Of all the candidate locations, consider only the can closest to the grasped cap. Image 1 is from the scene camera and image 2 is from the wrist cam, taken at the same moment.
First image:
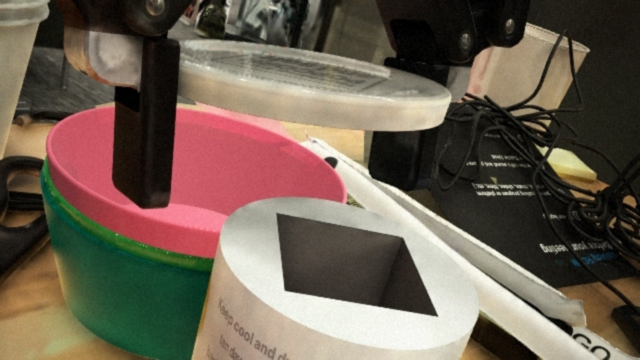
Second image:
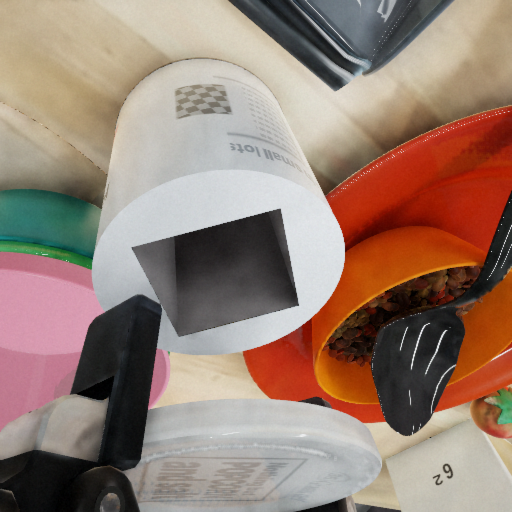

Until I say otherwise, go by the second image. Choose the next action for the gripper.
Swing the grasped cap's tail end 6° right and 7° closer to the camera, pivoting on its leading end. Move the grasped cap 6 mm right and 27 mm closer to the camera. Then push it straight on.
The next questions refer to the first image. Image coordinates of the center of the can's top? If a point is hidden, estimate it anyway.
(351, 260)
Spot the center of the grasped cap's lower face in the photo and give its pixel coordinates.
(297, 92)
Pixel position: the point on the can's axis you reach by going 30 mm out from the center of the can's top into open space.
(384, 164)
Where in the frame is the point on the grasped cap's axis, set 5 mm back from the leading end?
(299, 73)
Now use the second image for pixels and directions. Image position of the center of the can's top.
(224, 279)
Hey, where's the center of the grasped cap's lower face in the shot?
(227, 458)
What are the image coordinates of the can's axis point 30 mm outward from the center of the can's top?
(238, 363)
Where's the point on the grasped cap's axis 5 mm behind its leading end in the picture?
(228, 478)
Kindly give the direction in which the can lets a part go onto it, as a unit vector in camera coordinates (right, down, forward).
[-0.17, -0.65, 0.74]
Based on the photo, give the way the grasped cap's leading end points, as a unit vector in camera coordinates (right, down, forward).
[-0.06, -0.74, 0.66]
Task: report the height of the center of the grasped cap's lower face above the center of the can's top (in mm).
40
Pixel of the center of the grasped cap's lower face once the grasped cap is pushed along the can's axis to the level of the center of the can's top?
(213, 338)
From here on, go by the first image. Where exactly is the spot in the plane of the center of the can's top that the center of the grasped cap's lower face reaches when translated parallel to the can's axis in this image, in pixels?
(260, 225)
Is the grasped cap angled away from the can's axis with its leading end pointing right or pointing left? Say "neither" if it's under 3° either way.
Right
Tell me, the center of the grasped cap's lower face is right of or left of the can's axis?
Left
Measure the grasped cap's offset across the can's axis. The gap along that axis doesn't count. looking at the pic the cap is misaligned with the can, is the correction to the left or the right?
to the right
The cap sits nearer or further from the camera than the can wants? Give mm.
Further, 4 mm.
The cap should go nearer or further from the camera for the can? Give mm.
Nearer, 4 mm.
